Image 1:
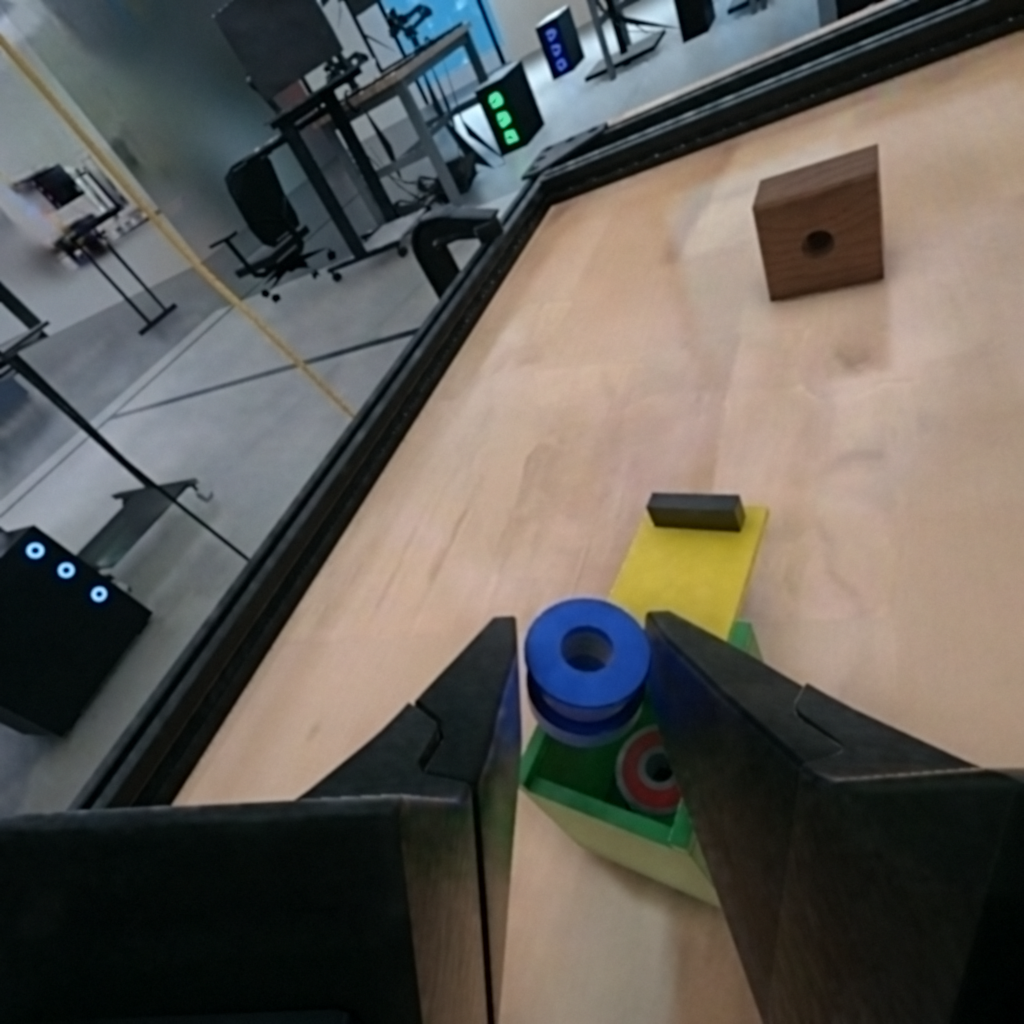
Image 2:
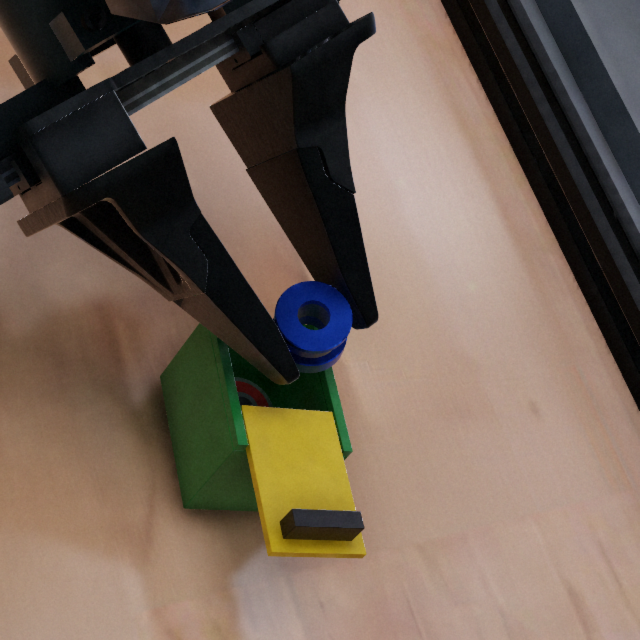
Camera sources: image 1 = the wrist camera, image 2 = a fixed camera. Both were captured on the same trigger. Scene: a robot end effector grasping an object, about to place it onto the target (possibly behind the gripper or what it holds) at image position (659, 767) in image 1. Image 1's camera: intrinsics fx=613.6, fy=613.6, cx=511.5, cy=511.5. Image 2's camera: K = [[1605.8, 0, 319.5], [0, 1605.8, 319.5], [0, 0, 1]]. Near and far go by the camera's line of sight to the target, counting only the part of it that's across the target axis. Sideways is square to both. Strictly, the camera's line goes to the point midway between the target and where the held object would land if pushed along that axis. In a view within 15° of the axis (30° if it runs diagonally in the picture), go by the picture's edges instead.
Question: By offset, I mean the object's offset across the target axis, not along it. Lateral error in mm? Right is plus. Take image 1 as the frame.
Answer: -4.1 mm
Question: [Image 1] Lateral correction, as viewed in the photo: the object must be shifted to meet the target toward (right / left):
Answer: Right
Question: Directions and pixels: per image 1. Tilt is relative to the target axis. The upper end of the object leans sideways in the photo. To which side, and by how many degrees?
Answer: Right, 22°
